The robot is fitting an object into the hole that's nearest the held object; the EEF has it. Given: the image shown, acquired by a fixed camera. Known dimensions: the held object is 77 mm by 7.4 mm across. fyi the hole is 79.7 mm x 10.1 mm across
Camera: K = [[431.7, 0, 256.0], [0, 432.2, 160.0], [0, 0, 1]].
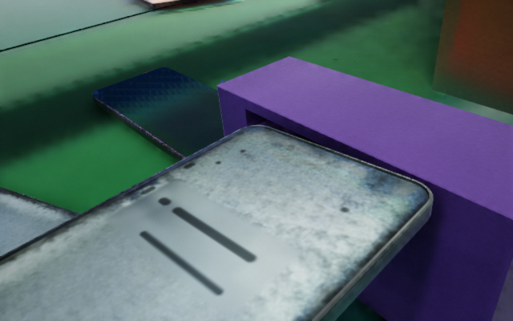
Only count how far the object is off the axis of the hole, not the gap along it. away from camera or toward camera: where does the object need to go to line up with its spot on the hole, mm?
away from camera, 19 mm
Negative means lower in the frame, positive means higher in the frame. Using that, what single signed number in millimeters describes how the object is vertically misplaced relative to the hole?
-7 mm
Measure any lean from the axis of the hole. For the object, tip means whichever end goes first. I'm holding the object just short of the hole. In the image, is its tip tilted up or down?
Up
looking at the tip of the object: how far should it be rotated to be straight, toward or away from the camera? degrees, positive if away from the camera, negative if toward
-5.0°
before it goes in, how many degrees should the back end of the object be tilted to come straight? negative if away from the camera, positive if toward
-5.0°
